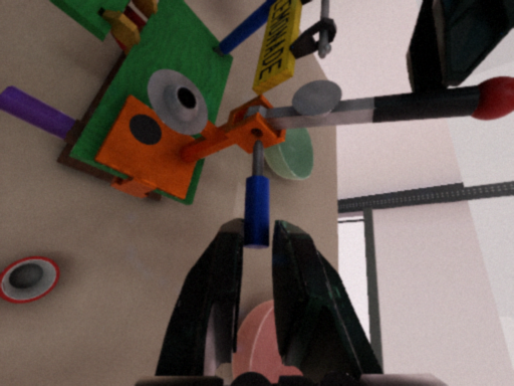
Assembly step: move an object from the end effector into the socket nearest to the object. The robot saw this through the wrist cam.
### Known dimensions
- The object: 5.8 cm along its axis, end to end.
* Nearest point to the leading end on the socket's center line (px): (254, 140)
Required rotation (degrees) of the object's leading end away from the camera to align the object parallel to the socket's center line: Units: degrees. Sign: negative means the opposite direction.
0
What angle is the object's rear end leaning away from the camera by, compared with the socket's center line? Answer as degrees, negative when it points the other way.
0
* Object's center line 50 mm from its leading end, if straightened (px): (242, 227)
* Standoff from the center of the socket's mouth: 5.2 mm
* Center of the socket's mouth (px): (256, 133)
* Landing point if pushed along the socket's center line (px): (259, 134)
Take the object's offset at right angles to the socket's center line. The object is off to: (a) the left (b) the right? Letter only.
b
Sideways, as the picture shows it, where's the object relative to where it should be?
Too far right
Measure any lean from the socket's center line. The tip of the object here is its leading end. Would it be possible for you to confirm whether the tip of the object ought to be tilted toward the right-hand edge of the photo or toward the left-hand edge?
It ought to be tilted toward the right-hand edge.
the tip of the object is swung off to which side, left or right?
left
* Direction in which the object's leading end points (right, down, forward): [0.02, -0.92, 0.38]
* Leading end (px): (258, 141)
